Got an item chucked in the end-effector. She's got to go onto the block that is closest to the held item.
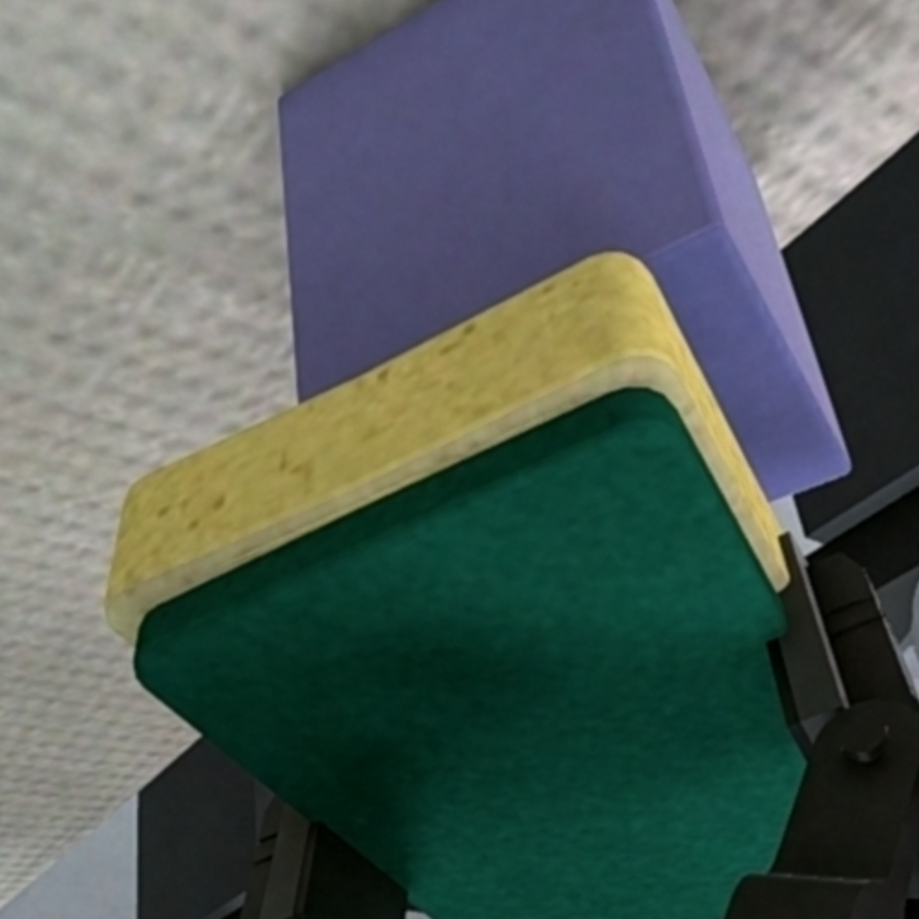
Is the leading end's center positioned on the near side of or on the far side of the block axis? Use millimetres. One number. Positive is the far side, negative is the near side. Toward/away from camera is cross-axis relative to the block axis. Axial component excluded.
-5.5
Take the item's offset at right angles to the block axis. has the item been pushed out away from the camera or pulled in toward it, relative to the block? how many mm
pulled in toward the camera, 5.5 mm
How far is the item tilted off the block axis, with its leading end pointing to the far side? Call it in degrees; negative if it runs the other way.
15
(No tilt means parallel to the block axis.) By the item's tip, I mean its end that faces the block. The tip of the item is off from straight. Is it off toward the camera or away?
away
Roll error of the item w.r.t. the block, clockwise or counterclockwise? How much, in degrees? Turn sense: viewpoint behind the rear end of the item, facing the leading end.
Clockwise, 1°
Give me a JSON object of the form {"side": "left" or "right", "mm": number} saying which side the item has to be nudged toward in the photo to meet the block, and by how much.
{"side": "right", "mm": 12.0}
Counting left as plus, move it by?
-12.0 mm
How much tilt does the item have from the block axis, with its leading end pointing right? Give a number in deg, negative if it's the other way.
1
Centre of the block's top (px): [593, 453]
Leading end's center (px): [546, 610]
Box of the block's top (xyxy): [277, 226, 856, 605]
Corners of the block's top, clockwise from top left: [277, 427], [726, 226], [856, 474], [505, 605]
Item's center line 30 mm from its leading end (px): [570, 778]
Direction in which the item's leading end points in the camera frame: [-0.11, -0.70, 0.71]
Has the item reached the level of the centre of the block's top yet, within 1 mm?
No
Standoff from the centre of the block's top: 29.6 mm
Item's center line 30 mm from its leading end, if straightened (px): [580, 804]
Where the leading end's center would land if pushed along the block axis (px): [517, 448]
